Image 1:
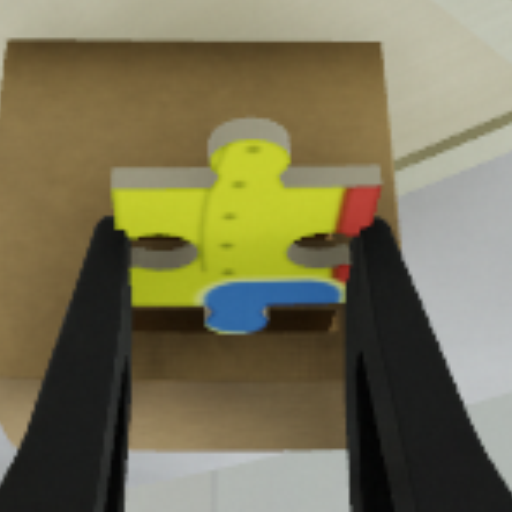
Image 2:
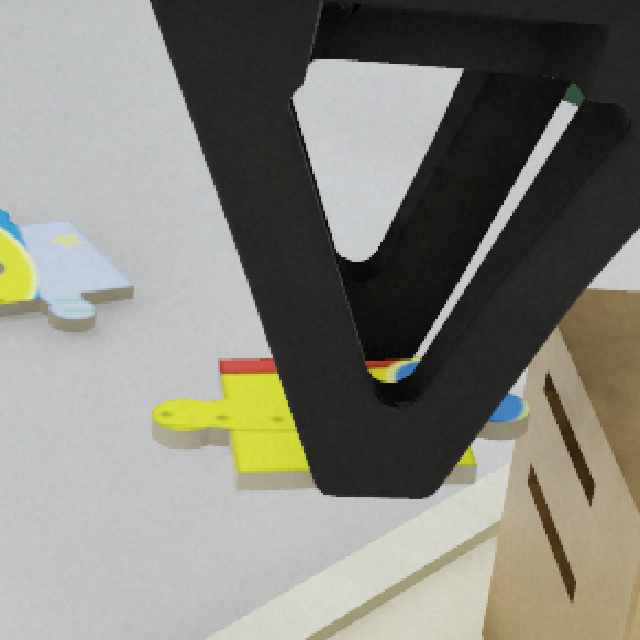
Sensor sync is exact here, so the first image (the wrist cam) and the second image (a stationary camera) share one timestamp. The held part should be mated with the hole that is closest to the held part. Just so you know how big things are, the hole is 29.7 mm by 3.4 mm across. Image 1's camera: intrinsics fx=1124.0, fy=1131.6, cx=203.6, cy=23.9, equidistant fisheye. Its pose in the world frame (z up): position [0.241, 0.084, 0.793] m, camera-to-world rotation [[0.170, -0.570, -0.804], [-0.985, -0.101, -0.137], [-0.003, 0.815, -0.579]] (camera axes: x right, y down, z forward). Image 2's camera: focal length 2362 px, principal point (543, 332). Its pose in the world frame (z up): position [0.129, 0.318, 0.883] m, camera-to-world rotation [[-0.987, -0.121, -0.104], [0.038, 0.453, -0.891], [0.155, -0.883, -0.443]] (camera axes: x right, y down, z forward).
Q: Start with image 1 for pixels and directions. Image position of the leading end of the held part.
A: (234, 325)

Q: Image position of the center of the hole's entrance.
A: (232, 321)

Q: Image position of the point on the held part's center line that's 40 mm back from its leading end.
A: (248, 168)

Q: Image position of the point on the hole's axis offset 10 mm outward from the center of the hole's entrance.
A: (234, 295)

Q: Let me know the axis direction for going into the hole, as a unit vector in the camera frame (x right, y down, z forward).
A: [-0.01, 0.58, 0.82]

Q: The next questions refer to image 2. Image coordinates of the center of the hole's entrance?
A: (568, 435)

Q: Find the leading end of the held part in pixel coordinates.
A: (528, 415)

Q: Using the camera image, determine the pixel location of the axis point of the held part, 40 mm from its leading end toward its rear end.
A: (212, 423)

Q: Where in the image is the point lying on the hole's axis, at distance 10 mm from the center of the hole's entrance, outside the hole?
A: (492, 432)

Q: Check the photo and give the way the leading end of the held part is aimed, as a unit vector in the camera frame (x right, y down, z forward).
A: [0.98, -0.02, 0.21]

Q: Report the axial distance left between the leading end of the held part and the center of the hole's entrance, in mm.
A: 5.6 mm

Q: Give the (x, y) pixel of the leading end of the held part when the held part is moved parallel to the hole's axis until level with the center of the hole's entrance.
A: (571, 416)

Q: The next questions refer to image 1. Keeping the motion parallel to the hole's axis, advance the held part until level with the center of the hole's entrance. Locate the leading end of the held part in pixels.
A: (233, 339)

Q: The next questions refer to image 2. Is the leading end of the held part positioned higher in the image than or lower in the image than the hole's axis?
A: higher

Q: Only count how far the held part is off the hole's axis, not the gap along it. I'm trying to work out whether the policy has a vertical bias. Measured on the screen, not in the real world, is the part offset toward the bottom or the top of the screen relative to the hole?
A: Top

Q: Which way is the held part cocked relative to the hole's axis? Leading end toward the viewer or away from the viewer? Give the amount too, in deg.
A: toward, 2°

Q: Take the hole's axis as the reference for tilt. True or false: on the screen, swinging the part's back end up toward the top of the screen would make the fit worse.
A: False

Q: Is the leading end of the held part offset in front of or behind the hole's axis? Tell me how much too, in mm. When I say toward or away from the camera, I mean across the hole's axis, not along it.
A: in front, 1.2 mm

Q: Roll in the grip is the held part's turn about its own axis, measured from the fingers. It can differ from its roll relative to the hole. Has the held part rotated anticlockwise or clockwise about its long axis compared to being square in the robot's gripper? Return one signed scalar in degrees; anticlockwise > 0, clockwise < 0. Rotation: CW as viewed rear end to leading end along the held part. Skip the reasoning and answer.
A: 1

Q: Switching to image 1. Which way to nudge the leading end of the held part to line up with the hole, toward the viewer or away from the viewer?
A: away

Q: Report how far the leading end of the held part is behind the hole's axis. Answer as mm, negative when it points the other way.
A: -2.7
